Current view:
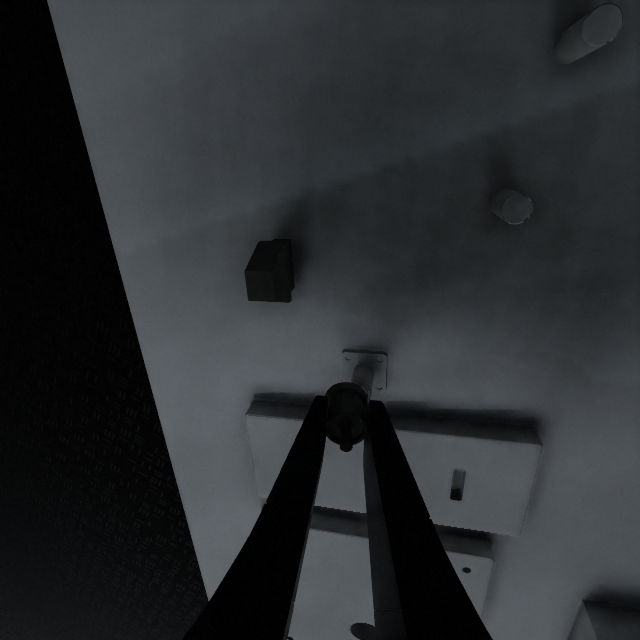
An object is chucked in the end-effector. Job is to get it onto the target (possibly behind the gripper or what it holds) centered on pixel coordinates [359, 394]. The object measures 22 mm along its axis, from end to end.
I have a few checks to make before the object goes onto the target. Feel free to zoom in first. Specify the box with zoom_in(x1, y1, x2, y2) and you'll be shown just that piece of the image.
zoom_in(270, 340, 390, 460)
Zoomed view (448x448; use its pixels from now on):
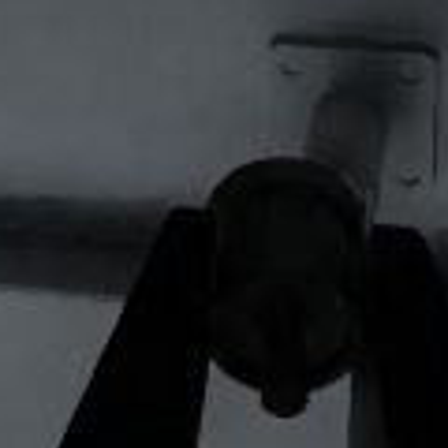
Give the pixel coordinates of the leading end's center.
[283, 219]
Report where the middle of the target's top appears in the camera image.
[334, 203]
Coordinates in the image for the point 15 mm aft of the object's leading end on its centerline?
[284, 336]
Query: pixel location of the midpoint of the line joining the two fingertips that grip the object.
[274, 241]
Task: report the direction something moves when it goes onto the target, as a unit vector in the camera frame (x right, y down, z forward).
[0.21, -0.40, 0.89]
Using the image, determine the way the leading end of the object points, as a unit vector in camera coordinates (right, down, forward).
[0.06, -0.44, 0.89]
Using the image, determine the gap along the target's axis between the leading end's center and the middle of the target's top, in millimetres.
7.3
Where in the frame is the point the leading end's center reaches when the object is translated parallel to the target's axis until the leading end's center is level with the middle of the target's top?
[294, 174]
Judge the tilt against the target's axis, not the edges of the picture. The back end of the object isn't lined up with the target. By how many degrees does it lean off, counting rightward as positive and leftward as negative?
+9°
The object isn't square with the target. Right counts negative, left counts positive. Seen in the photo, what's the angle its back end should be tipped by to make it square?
9°
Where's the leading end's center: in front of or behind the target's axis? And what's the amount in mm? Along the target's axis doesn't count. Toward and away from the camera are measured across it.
2.2 mm in front
